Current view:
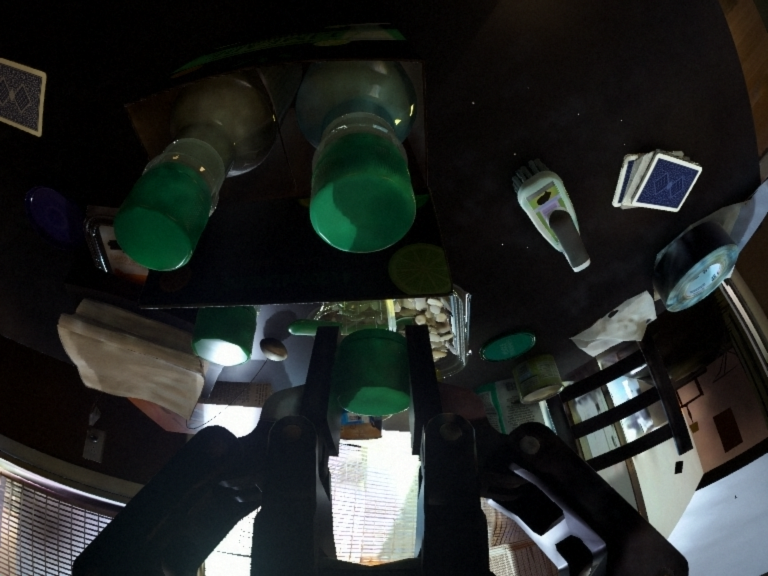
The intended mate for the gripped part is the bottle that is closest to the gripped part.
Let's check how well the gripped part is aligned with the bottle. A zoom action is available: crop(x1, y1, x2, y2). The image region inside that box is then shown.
crop(310, 290, 470, 450)
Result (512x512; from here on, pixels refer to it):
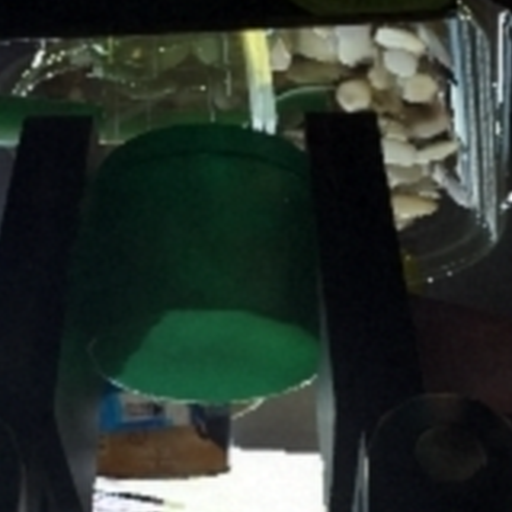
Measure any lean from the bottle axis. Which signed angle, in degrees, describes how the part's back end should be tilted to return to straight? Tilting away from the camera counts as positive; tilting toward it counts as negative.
+5°
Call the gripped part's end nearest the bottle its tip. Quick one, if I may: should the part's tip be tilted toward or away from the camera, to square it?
Toward
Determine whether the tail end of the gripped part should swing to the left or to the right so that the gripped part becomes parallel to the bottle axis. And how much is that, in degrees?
right, 5°
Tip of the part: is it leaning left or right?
Right.
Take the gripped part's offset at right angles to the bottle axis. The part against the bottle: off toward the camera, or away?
toward the camera
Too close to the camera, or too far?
Too close.
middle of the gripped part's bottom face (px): (209, 191)
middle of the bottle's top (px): (189, 139)
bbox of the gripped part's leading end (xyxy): [94, 121, 325, 249]
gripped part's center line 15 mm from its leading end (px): (207, 317)
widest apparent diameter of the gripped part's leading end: 231 px
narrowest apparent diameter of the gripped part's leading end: 128 px
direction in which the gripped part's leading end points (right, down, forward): [0.00, -0.72, 0.70]
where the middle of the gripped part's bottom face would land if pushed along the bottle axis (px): (204, 126)
